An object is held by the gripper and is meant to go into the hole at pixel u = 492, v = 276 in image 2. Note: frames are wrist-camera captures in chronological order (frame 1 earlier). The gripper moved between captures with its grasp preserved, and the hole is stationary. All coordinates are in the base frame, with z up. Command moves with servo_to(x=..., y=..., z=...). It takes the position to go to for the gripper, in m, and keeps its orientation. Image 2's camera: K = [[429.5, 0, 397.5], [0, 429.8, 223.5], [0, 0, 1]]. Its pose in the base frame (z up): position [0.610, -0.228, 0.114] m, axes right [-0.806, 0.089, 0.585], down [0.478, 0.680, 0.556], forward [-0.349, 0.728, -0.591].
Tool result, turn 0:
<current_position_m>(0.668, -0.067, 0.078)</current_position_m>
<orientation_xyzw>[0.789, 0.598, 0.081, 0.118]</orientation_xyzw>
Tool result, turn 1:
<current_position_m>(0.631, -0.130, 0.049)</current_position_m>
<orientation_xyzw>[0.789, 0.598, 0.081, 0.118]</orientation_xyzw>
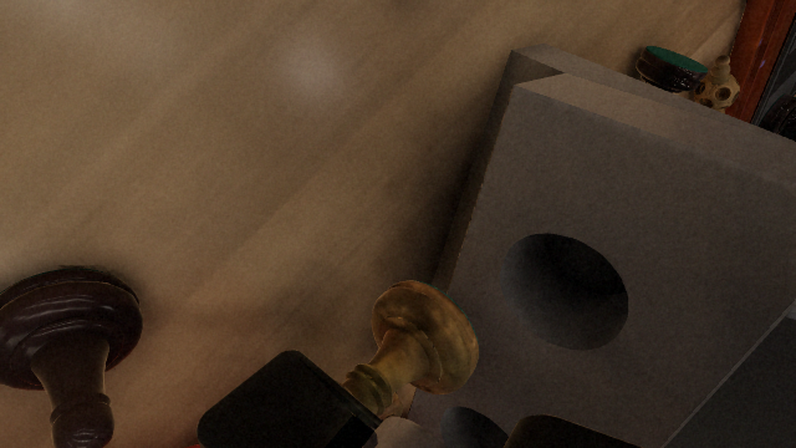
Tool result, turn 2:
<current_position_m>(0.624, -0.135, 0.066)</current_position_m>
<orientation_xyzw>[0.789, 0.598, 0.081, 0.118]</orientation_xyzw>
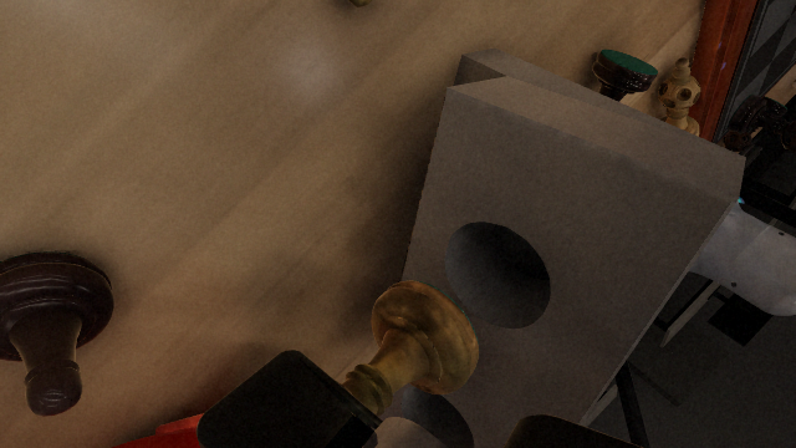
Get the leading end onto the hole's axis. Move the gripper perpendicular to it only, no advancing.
servo_to(x=0.619, y=-0.145, z=0.070)
